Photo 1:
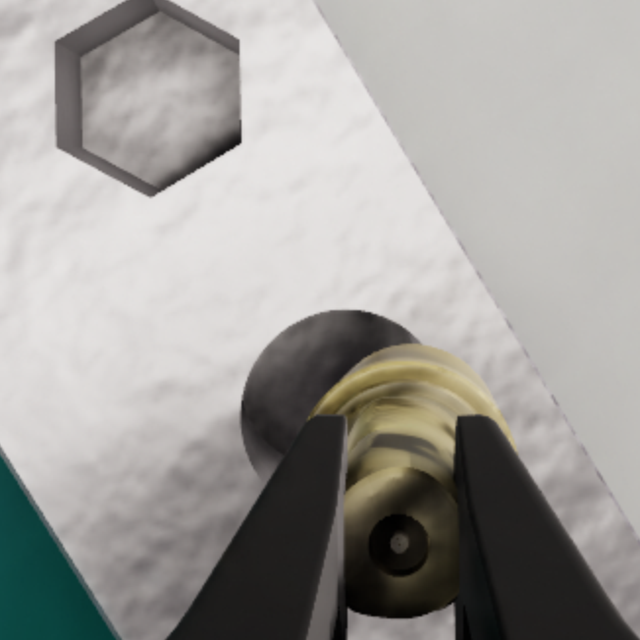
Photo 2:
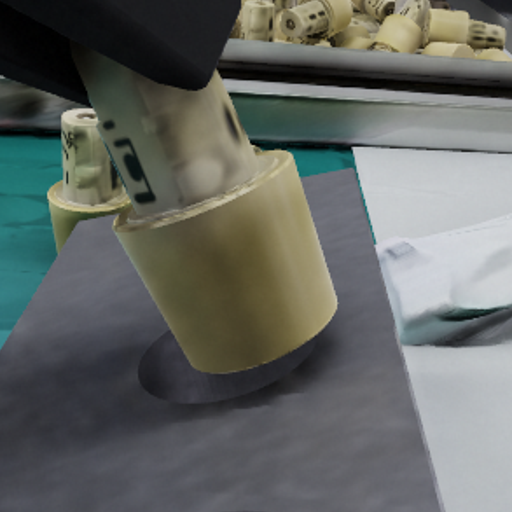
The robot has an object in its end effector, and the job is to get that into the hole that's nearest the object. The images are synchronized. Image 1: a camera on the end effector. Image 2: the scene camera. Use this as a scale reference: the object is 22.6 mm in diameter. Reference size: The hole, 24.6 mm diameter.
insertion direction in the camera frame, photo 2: [0.17, 0.89, 0.43]
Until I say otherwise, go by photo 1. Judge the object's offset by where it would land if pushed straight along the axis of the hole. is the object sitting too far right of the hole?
yes
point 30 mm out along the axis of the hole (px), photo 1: (374, 484)
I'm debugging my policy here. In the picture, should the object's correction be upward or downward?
Upward
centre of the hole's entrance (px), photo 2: (229, 346)
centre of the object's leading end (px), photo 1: (413, 431)
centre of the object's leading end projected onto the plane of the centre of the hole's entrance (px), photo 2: (271, 357)
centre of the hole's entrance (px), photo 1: (345, 415)
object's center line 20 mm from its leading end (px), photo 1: (406, 478)
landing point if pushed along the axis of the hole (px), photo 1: (408, 423)
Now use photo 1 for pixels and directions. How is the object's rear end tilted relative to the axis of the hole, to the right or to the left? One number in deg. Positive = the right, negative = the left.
-10
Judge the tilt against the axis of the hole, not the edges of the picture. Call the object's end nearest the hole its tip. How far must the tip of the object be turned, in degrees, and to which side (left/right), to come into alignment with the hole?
10 degrees, left
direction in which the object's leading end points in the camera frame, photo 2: [0.32, 0.88, 0.34]
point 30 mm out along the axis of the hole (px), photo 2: (166, 129)
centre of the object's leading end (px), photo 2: (264, 329)
